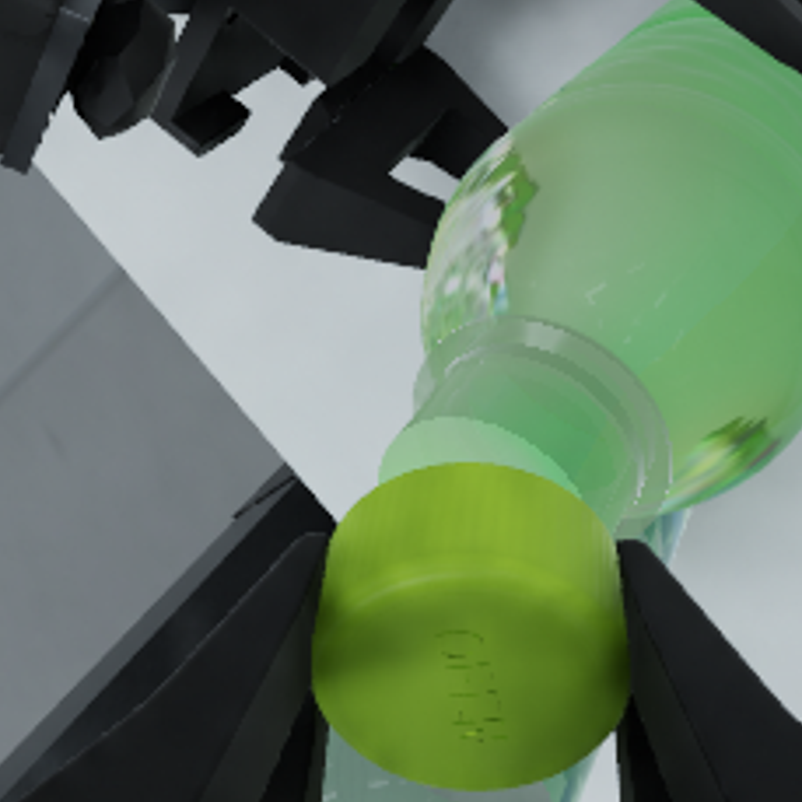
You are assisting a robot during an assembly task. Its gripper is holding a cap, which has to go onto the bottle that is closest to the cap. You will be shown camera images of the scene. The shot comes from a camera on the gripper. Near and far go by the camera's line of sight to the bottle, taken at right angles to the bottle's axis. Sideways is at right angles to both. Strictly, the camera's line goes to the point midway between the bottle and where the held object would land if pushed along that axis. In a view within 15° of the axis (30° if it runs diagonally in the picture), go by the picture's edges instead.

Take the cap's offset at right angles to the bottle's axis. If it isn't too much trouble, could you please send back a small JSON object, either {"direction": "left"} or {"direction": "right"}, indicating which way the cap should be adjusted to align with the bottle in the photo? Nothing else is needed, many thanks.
{"direction": "left"}
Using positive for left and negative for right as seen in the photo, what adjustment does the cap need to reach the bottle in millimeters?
+2.3 mm
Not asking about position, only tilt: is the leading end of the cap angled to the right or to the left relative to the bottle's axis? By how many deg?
Left, 21°
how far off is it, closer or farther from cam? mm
farther, 1.7 mm
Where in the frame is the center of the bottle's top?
(482, 520)
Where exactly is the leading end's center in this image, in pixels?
(472, 579)
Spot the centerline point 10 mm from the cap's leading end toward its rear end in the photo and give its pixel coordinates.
(469, 658)
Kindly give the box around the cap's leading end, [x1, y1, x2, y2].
[326, 462, 620, 683]
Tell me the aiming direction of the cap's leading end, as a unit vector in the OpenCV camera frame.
[0.05, -0.44, 0.89]
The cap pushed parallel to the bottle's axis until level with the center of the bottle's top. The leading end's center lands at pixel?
(495, 542)
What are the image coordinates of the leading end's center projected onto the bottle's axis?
(459, 557)
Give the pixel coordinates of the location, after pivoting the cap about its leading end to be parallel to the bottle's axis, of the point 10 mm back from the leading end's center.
(429, 649)
